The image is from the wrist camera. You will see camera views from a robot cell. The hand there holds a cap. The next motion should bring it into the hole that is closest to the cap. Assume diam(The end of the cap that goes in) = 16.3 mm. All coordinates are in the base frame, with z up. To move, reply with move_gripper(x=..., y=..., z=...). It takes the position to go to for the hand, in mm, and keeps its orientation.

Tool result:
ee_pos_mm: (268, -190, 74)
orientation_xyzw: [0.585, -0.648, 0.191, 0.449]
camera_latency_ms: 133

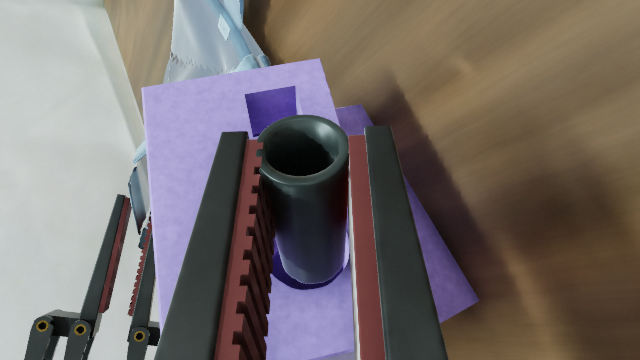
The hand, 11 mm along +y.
move_gripper(x=268, y=-179, z=74)
